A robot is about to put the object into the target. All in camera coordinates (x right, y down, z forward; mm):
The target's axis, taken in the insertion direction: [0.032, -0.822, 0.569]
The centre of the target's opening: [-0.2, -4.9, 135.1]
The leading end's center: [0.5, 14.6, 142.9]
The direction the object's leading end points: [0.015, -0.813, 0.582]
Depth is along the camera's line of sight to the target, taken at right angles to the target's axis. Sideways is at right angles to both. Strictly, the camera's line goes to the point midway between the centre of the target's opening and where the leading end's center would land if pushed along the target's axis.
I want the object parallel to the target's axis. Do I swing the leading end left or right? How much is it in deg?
Right, 1°
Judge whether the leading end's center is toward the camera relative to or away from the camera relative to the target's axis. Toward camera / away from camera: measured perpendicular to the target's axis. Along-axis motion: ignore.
Away
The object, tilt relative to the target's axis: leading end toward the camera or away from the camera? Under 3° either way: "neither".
neither
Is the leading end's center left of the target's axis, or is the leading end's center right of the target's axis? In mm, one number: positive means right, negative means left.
1.4
